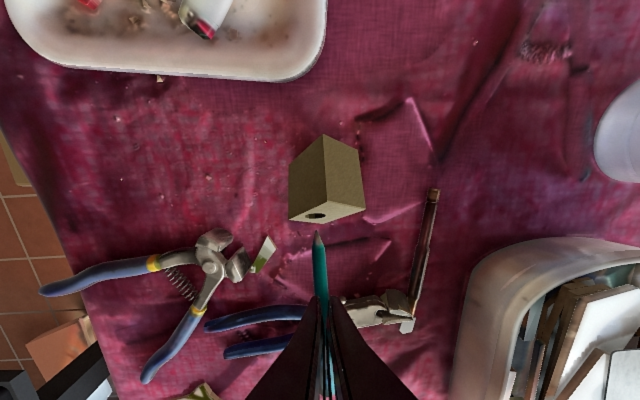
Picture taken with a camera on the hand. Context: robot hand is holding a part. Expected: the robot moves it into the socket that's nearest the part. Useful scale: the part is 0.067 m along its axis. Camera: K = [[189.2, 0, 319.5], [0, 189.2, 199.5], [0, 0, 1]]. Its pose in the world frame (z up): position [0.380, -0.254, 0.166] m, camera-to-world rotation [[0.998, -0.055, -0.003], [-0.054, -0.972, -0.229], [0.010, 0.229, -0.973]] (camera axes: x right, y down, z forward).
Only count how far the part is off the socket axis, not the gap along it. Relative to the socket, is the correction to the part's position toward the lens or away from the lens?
Away from the lens
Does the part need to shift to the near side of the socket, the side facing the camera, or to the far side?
far
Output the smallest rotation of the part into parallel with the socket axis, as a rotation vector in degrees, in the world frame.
[-3, -1, -1]
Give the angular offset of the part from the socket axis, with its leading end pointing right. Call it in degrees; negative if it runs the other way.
-1
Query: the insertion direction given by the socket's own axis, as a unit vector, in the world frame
[0.00, 0.84, -0.55]
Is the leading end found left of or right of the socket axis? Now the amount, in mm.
0 mm
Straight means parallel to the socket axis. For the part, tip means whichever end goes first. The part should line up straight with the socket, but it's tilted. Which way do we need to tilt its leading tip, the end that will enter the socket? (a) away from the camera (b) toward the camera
a
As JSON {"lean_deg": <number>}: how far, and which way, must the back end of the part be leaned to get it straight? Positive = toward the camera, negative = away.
{"lean_deg": 3}
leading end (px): (316, 230)
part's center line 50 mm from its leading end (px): (323, 342)
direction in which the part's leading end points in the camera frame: [-0.07, -0.95, 0.29]
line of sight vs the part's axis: 82°
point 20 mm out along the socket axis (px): (316, 252)
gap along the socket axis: 10 mm
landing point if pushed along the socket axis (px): (315, 212)
